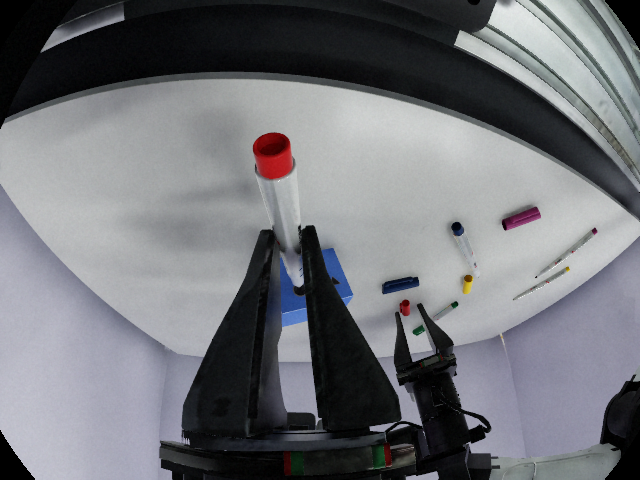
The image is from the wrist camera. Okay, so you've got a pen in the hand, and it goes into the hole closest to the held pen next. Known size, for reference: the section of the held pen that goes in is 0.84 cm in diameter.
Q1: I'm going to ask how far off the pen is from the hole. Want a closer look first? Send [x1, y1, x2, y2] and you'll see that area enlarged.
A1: [260, 230, 360, 330]
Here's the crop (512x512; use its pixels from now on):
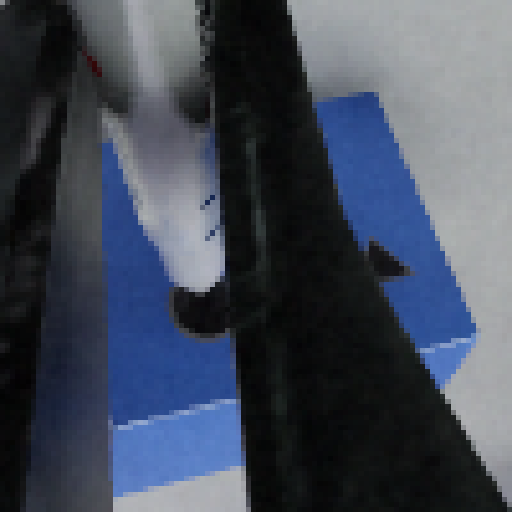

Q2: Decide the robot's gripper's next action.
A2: Swing the pen's back end 6° right and 14° away from the camera, pivoting on its leading end. Move the pen 1.1 mm right and 1.3 mm toward the camera. Then push it straight in.

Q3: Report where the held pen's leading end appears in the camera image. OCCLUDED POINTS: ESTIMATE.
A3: [201, 288]

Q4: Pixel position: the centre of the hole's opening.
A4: [205, 306]

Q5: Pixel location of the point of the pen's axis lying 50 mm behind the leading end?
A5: [176, 174]

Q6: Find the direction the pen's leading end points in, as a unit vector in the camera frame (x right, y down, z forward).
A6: [-0.02, 0.41, 0.91]

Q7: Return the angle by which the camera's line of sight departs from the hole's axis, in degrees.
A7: 26°

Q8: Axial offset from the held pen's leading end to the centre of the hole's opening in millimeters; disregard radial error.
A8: 2.6 mm

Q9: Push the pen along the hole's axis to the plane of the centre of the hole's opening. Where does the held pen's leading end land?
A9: [199, 296]

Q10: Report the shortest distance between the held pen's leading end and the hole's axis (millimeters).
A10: 1.7 mm
